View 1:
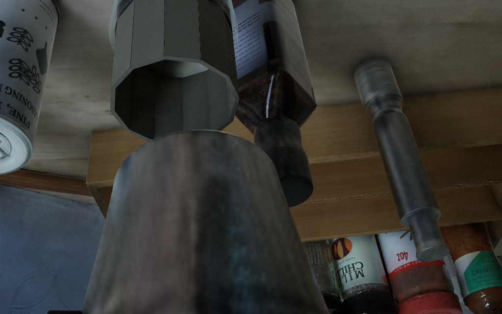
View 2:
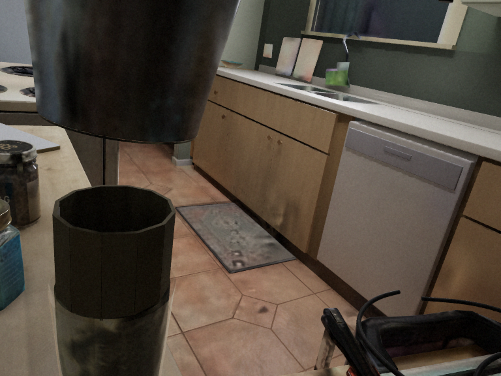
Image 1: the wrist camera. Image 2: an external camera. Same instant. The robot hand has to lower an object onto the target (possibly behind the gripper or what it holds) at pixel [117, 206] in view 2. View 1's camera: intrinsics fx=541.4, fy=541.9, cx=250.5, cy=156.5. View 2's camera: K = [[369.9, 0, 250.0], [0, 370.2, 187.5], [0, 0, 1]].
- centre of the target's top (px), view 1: (175, 105)
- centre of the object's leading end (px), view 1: (197, 187)
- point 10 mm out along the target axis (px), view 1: (175, 127)
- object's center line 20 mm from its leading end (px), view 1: (199, 244)
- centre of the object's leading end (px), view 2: (122, 122)
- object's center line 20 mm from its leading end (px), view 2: (129, 58)
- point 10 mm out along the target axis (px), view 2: (117, 181)
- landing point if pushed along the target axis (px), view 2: (120, 213)
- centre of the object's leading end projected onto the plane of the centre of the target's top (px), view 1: (193, 105)
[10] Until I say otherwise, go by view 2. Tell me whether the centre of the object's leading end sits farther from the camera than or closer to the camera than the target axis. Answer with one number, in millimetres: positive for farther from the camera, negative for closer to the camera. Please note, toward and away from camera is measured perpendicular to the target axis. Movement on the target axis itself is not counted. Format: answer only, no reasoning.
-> -6
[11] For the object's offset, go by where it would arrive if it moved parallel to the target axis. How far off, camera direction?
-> 6 mm too close to the camera.
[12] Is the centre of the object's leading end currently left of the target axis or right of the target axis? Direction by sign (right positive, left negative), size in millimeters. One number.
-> +1
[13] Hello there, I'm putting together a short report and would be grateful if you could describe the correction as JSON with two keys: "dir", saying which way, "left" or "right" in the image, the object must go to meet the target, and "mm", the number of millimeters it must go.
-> {"dir": "left", "mm": 1}
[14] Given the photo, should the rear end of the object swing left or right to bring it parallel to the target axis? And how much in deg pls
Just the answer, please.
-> 4.4 degrees left
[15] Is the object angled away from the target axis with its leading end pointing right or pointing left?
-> left
